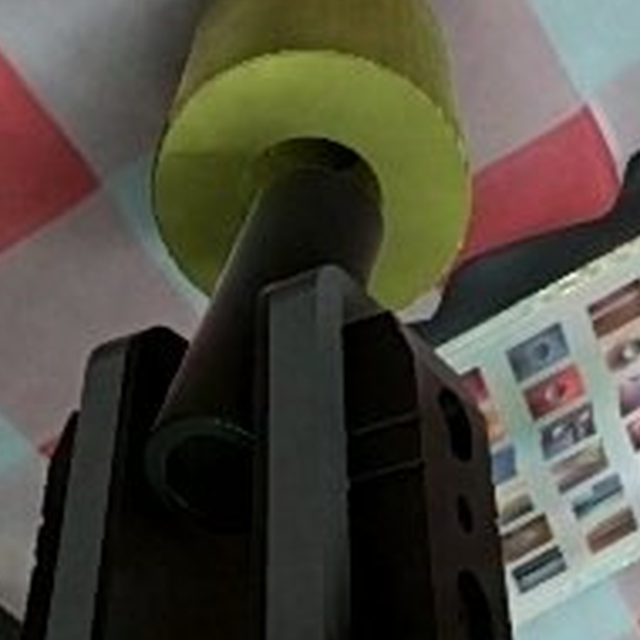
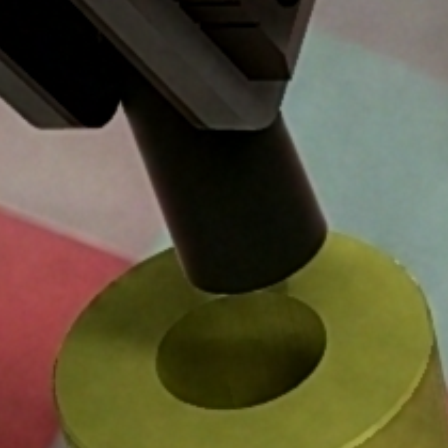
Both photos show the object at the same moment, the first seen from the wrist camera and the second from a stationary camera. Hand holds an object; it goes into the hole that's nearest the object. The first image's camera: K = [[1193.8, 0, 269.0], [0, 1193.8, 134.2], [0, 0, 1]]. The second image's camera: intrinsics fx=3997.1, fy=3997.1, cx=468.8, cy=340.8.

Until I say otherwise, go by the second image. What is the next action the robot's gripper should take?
Swing the object's tail end 7° right and 8° toward the camera, pivoting on its leading end. Move the object 4.2 mm left. Then guide it straight in.
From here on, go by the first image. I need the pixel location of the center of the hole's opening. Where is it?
(309, 202)
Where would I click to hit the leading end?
(318, 224)
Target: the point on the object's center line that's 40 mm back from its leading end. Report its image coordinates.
(226, 451)
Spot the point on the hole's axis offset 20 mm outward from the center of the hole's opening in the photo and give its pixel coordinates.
(303, 284)
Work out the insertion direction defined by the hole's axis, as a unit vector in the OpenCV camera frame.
[0.07, -0.43, 0.90]
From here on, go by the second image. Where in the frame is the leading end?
(256, 250)
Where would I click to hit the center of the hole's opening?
(240, 349)
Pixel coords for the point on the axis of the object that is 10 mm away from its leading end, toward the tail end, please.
(226, 175)
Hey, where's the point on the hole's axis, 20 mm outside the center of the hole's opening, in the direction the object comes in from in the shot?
(205, 210)
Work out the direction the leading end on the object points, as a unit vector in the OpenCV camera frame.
[0.29, 0.79, 0.55]
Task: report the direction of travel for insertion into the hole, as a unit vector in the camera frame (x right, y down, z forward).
[0.15, 0.73, 0.66]
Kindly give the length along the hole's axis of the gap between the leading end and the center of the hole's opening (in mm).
12.8 mm
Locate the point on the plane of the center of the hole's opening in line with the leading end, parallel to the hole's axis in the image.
(278, 338)
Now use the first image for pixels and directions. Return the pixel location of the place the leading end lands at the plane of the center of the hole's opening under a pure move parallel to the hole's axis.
(321, 175)
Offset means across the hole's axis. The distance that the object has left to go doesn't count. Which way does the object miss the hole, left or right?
right
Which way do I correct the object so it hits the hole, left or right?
left
